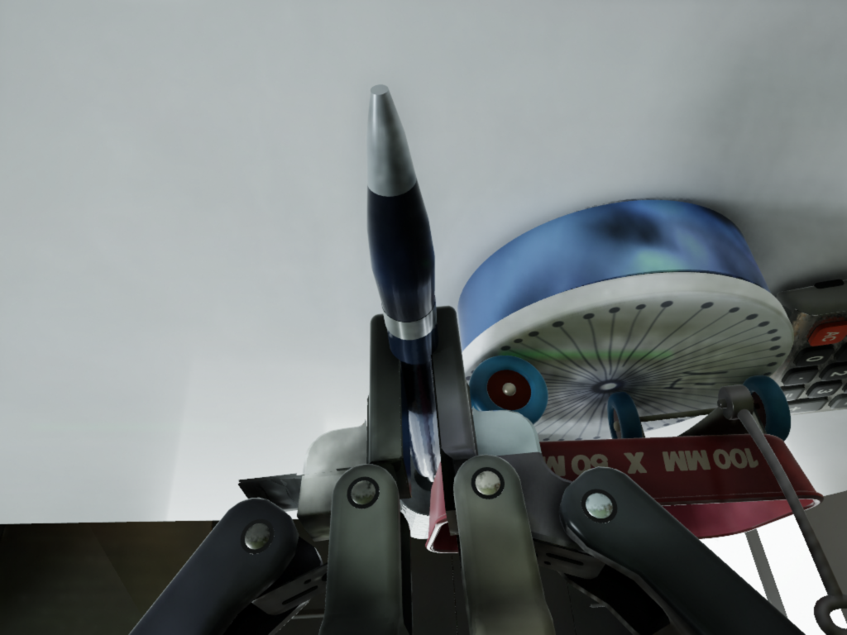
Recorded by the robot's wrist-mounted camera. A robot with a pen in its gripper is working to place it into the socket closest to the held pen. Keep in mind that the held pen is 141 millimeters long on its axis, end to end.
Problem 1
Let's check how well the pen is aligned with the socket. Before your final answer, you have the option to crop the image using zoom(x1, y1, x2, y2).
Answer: zoom(400, 420, 500, 520)
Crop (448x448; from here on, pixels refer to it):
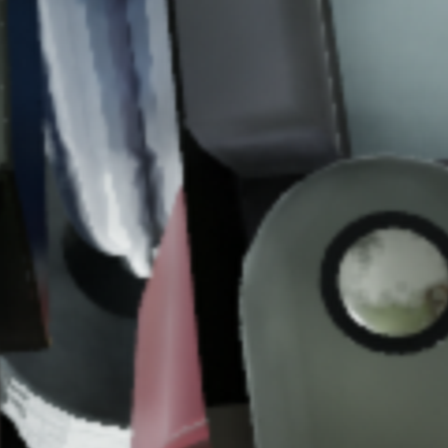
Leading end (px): (146, 255)
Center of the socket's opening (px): (137, 240)
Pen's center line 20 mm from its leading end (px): (131, 149)
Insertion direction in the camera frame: [-0.08, 0.54, 0.84]
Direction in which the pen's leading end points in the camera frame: [0.06, 0.59, 0.80]
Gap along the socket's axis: 6 mm
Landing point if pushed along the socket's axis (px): (138, 279)
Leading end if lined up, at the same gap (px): (145, 214)
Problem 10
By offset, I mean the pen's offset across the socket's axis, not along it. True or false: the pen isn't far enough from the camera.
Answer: True
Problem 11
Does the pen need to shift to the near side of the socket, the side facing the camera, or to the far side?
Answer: far
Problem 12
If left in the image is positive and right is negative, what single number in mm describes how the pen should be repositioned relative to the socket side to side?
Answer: +1 mm
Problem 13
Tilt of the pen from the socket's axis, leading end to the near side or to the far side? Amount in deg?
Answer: Near side, 1°
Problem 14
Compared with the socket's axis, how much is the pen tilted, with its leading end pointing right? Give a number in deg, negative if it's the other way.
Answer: 9
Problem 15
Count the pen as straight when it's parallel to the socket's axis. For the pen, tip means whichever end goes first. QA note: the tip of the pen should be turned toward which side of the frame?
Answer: Left
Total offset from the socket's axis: 3 mm
